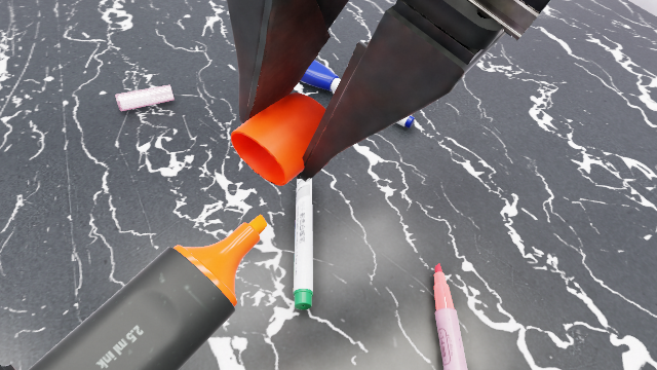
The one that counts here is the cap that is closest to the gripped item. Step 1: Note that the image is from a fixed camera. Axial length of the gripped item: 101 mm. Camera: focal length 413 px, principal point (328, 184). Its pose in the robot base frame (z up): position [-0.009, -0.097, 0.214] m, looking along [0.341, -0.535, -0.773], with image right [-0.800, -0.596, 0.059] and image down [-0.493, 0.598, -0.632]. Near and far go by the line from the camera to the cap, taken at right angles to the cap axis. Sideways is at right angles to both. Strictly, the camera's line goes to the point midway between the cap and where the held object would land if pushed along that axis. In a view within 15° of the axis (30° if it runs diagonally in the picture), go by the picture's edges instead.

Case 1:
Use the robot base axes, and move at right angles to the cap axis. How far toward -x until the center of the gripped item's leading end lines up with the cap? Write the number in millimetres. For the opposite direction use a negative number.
-15.9
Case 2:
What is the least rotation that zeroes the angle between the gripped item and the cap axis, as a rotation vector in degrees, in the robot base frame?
[4, 0, 1]
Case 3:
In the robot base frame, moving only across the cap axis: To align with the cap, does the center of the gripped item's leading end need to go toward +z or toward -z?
+z
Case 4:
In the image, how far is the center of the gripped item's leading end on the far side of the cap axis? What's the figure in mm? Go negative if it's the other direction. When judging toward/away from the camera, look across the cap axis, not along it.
-3.0
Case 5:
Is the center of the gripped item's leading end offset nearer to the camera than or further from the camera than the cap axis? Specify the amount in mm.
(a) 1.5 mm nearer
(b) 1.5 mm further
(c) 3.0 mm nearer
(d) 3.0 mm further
c
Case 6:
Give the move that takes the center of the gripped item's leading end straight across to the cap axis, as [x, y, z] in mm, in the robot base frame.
[15.9, -0.2, 6.2]
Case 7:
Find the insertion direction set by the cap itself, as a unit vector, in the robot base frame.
[0.00, -1.00, -0.04]
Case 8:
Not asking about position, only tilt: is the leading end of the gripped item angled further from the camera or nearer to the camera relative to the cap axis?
nearer
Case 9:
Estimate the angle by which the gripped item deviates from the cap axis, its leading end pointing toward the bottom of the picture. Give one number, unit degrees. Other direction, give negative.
-2
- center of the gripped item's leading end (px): (265, 218)
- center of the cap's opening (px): (258, 158)
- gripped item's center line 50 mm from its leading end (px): (136, 340)
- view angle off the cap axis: 61°
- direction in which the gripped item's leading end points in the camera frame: [0.61, -0.61, 0.50]
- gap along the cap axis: 14.1 mm
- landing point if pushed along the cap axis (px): (292, 192)
